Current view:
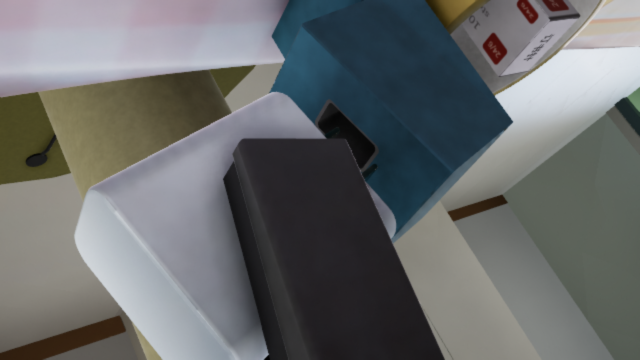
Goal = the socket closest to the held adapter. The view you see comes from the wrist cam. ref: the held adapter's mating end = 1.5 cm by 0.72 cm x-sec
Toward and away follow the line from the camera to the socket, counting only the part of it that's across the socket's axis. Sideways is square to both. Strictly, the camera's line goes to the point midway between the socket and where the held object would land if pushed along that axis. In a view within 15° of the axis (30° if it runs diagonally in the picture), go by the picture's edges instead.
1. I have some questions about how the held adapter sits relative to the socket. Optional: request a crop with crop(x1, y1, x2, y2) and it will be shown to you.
crop(190, 30, 500, 340)
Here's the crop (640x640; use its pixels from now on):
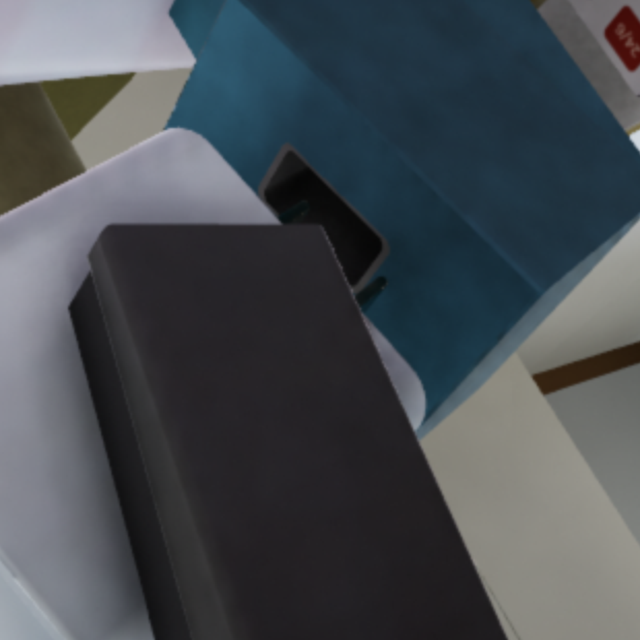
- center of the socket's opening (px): [321, 219]
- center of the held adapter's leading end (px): [337, 254]
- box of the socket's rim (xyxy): [260, 147, 386, 289]
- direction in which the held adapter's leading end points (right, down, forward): [0.62, -0.43, 0.66]
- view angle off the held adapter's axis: 45°
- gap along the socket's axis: 3 mm
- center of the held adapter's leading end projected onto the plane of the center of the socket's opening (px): [351, 245]
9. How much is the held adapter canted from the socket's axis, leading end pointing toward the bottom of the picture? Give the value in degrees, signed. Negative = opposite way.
-1
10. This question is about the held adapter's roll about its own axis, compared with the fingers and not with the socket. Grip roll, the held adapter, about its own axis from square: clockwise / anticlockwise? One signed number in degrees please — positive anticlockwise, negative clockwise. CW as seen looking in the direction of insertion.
3
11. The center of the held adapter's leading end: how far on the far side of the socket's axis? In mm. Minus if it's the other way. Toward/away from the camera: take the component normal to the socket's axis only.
-2
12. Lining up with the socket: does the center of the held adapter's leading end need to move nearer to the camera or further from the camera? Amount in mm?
2 mm further
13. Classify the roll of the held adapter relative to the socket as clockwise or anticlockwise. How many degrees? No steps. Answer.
1° clockwise
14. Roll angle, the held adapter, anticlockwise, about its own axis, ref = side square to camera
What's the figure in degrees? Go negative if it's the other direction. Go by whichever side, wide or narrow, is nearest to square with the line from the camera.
14
